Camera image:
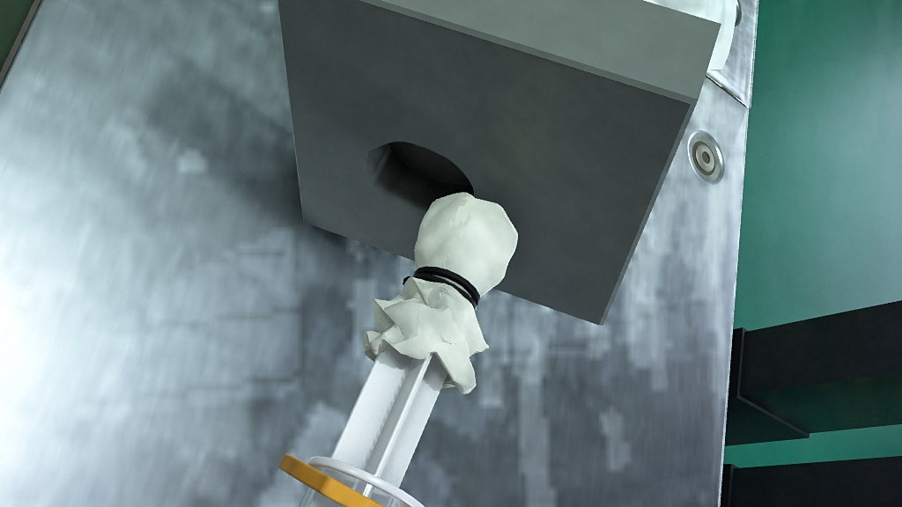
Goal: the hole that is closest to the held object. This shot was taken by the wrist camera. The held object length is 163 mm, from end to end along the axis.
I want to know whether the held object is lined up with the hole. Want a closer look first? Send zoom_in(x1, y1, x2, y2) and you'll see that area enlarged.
zoom_in(270, 17, 760, 507)
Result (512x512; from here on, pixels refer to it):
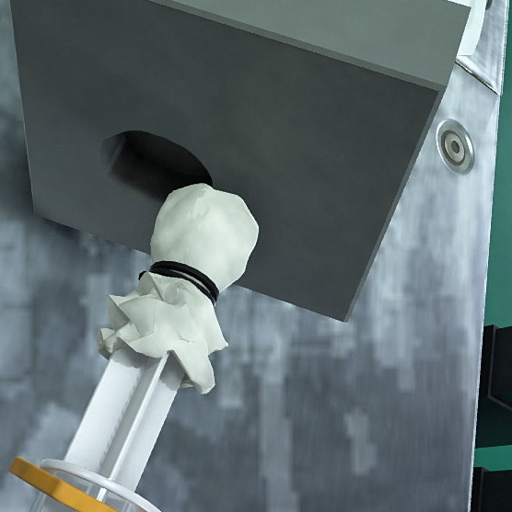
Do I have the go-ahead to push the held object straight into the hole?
No. Swing the held object's tail end 7.4° nearer to the camera, pivoting on its leading end. Move the held object 14.0 mm to the left and 9.5 mm further from the camera. Then push it straight in.
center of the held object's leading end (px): [222, 199]
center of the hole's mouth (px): [156, 174]
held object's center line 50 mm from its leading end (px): [118, 436]
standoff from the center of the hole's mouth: 5.4 mm
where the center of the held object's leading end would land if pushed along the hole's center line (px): [231, 178]
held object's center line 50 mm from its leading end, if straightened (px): [124, 427]
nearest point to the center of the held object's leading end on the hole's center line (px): [146, 194]
